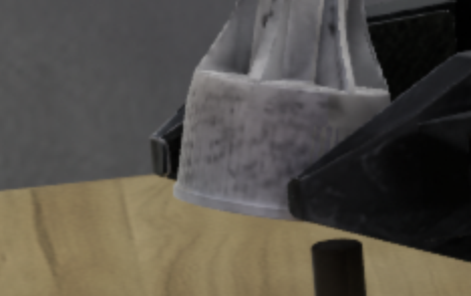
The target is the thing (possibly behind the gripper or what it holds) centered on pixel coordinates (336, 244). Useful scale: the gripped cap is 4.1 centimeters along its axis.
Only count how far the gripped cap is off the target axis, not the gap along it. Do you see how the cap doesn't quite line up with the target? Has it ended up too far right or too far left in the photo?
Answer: It's ended up too far left.

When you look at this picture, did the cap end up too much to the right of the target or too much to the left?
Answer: left

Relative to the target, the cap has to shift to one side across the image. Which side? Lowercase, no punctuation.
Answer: right

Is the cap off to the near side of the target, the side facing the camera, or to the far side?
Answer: near

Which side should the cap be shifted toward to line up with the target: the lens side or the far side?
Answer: the far side

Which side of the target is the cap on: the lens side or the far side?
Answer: the lens side

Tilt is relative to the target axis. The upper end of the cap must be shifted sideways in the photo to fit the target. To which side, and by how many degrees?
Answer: Left, 12°

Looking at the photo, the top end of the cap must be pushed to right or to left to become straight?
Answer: left

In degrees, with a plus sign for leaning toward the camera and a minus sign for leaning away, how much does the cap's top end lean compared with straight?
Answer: -6°

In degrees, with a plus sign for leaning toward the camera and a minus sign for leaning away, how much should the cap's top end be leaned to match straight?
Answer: +6°

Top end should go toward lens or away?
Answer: toward
